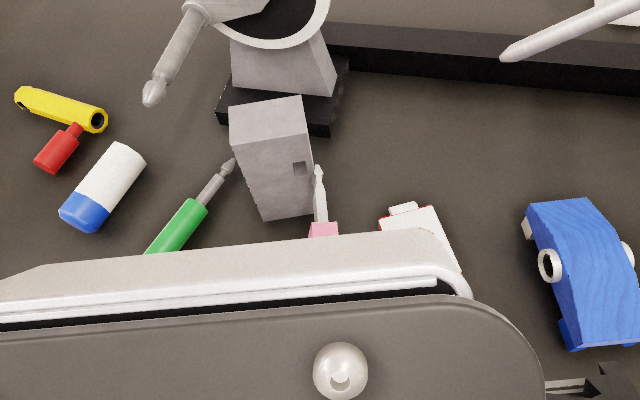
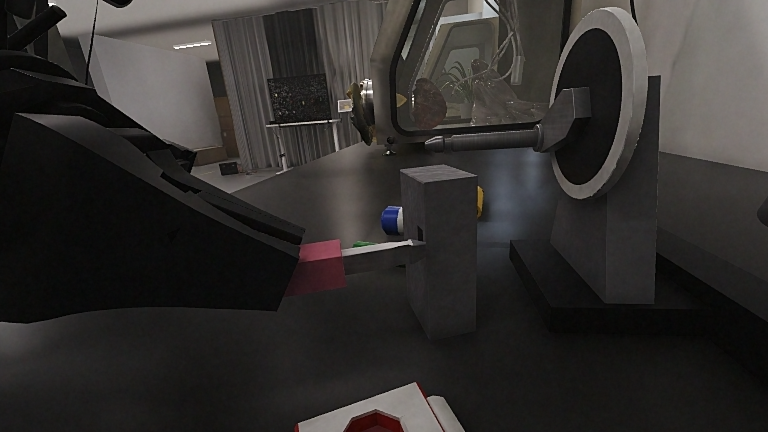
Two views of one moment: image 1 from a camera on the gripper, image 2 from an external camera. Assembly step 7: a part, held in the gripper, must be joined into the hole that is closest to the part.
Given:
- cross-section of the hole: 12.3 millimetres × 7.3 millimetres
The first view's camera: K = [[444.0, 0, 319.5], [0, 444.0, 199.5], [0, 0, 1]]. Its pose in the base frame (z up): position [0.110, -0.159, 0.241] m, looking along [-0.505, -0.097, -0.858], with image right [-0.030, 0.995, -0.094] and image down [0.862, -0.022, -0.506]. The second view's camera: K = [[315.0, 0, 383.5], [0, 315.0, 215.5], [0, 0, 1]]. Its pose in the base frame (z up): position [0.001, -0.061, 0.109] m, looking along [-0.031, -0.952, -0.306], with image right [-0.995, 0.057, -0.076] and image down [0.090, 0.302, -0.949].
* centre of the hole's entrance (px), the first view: (299, 168)
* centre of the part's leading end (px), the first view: (316, 168)
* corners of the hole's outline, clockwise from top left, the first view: (290, 163), (305, 160), (308, 174), (294, 176)
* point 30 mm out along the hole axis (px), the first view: (306, 219)
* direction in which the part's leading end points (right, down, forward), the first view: [-0.08, -0.86, 0.50]
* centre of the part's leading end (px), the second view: (425, 249)
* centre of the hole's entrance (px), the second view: (420, 240)
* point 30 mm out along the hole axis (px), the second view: (354, 251)
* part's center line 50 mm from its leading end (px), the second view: (306, 268)
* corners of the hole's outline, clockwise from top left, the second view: (417, 224), (422, 230), (423, 256), (418, 249)
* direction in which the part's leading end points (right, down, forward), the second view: [0.98, -0.14, 0.13]
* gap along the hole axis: 0.5 mm
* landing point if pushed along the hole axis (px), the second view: (427, 249)
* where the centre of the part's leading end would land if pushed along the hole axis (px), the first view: (316, 167)
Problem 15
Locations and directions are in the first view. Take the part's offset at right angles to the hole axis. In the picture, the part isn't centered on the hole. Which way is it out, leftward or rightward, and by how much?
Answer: Rightward, 8.5 mm
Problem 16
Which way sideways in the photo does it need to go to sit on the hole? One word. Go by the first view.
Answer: left
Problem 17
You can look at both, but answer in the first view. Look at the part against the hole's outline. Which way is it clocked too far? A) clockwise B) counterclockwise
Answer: A
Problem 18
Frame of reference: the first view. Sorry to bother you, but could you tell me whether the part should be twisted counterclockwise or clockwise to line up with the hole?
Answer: Counterclockwise
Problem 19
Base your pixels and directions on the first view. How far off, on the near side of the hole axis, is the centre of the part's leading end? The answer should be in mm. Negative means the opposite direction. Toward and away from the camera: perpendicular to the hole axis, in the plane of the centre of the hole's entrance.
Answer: -0.6
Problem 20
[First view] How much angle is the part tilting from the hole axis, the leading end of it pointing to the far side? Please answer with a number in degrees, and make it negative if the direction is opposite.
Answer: -1
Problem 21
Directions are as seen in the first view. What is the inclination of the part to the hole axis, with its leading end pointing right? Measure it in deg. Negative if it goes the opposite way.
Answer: 3
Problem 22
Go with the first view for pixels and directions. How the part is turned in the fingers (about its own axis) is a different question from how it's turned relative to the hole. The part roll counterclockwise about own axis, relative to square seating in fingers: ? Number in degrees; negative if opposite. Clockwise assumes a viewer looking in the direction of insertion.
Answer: -14
